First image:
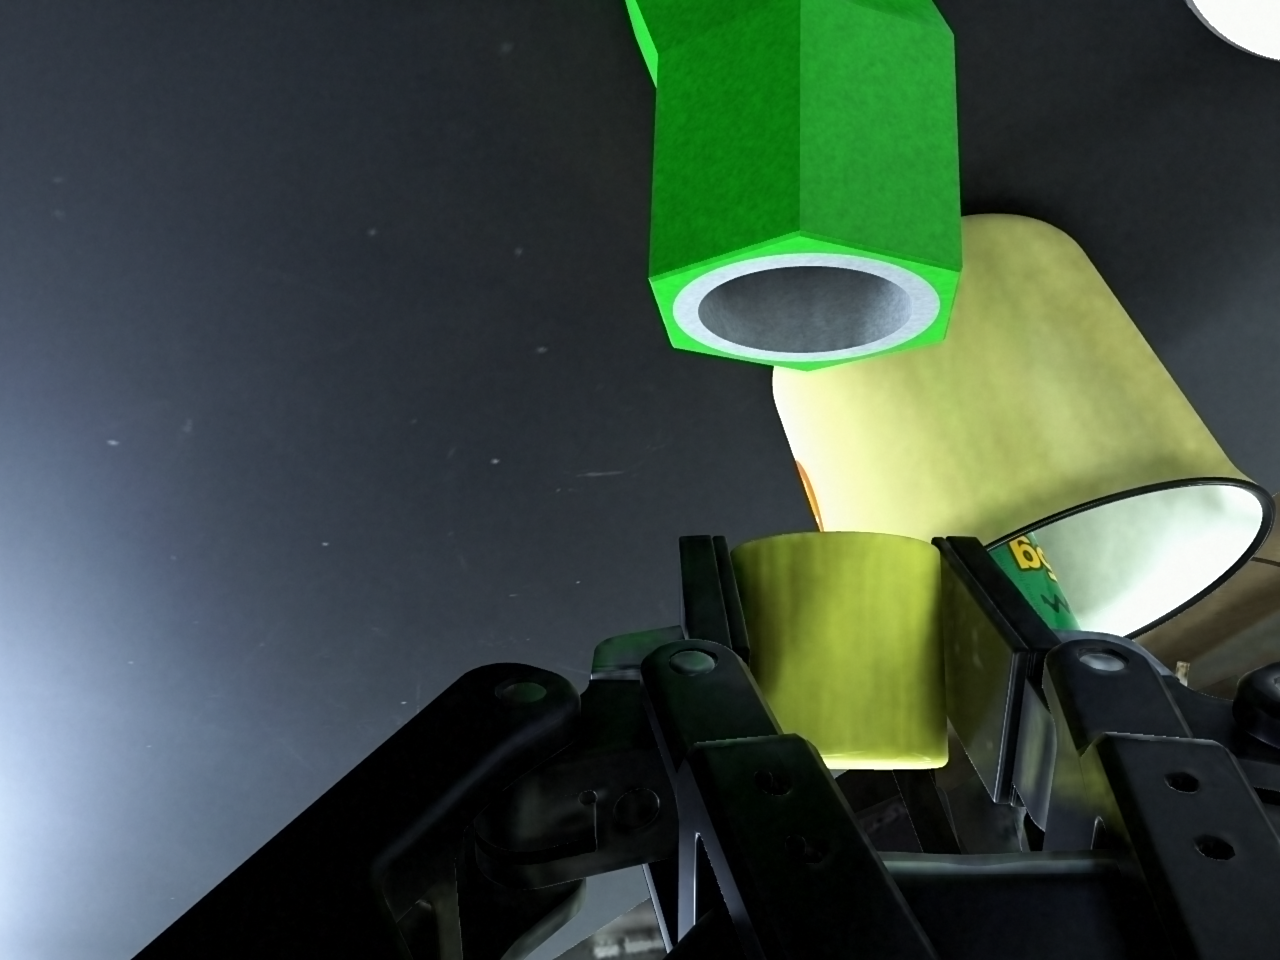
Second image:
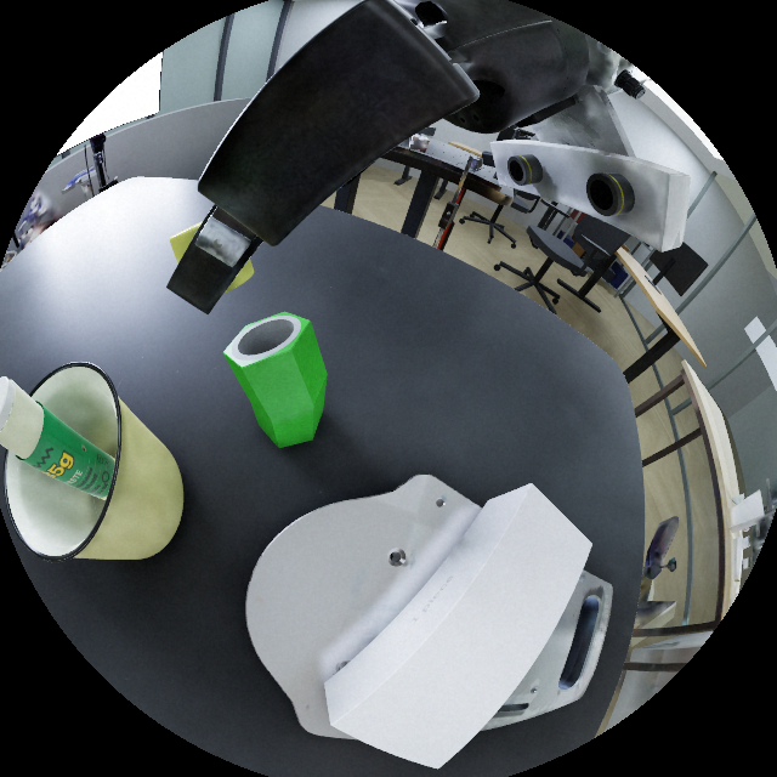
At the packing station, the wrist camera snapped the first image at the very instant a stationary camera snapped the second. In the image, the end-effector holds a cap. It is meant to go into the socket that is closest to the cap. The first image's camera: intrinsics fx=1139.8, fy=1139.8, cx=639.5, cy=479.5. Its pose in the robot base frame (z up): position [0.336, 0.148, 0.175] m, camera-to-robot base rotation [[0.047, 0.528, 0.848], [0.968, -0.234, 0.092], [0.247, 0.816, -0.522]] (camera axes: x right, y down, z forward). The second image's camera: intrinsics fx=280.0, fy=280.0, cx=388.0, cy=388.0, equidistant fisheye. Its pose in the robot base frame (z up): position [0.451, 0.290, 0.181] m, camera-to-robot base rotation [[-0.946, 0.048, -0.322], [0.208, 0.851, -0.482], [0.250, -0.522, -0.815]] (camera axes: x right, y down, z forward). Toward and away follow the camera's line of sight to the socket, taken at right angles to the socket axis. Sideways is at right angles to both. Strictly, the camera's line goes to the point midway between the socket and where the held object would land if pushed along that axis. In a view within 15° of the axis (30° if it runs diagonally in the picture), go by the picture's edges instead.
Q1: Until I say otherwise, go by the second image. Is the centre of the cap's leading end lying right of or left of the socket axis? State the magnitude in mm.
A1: left, 10 mm
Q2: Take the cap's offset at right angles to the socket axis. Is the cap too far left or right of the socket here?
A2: left
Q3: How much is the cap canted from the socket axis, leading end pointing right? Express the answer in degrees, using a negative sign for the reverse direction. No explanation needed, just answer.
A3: -0.4
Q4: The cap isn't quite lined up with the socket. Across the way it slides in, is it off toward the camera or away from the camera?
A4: toward
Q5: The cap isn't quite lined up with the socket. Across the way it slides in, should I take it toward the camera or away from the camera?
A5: away
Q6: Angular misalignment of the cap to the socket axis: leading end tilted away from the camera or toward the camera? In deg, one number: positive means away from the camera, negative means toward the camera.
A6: 1.1
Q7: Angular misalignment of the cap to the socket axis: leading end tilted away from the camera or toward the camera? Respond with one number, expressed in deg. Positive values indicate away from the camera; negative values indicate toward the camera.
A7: 1.1
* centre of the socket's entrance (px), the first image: (804, 313)
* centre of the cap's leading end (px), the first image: (833, 554)
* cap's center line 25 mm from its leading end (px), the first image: (836, 730)
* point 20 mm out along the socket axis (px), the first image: (803, 443)
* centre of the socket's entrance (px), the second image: (265, 335)
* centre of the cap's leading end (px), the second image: (222, 284)
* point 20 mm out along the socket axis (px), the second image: (251, 301)
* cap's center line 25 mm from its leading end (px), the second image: (204, 232)
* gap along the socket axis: 34 mm
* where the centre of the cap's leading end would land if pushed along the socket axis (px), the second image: (249, 345)
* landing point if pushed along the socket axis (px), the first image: (831, 336)
